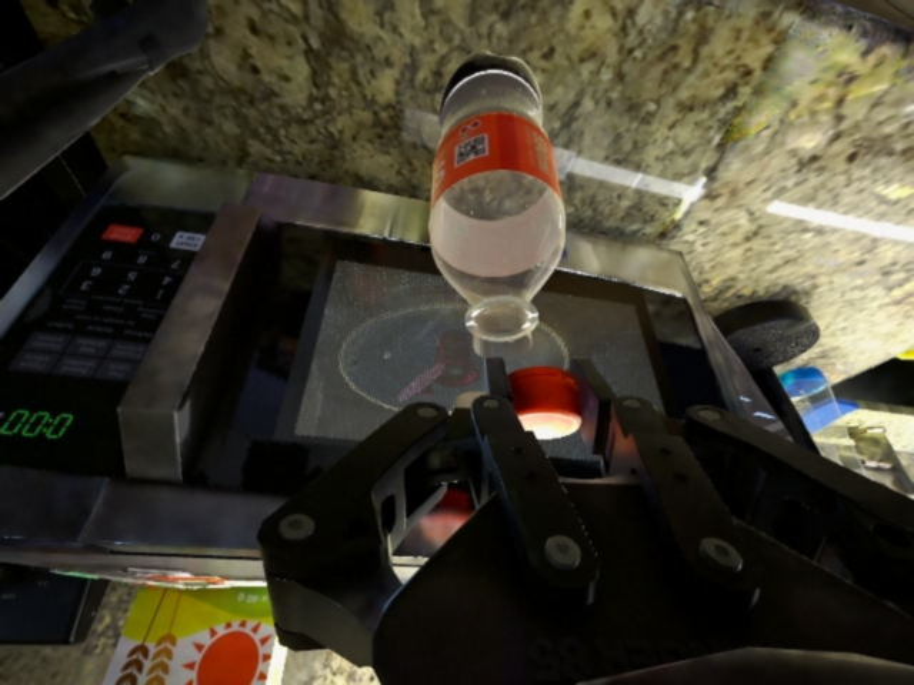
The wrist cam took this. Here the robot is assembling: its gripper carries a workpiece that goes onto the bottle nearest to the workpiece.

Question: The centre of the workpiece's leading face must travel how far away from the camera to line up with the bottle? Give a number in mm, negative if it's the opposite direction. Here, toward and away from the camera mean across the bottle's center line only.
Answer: 5.8
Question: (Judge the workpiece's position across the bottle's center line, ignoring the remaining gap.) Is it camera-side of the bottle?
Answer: Yes.
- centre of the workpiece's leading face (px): (538, 385)
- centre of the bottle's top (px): (501, 321)
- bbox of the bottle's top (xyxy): [464, 298, 538, 342]
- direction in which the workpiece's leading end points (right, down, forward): [0.03, -0.84, 0.54]
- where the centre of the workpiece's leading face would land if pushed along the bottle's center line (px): (530, 311)
